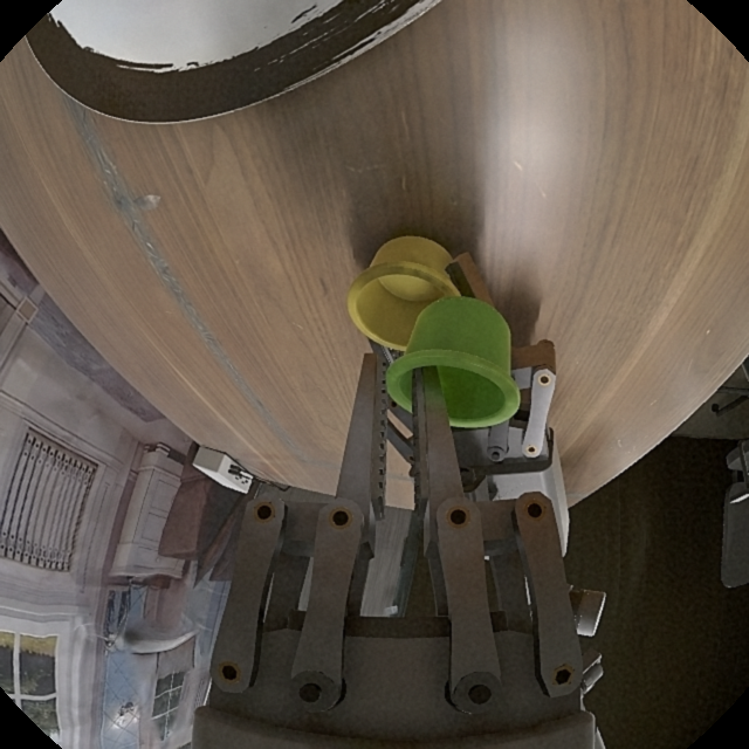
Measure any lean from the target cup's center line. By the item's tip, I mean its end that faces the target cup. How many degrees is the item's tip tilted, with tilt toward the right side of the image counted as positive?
5°

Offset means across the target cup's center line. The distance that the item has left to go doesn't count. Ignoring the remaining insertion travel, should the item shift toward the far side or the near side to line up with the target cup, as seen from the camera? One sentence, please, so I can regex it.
It should shift toward the far side.

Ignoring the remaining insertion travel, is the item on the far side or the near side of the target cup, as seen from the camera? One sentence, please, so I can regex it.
It is on the near side.

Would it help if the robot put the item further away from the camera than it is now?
Yes

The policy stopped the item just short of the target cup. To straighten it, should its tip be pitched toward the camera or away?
Its tip should be pitched away from the camera.

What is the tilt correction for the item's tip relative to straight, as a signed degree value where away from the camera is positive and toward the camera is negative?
+4°

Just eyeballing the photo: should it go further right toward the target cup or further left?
It should go further left.
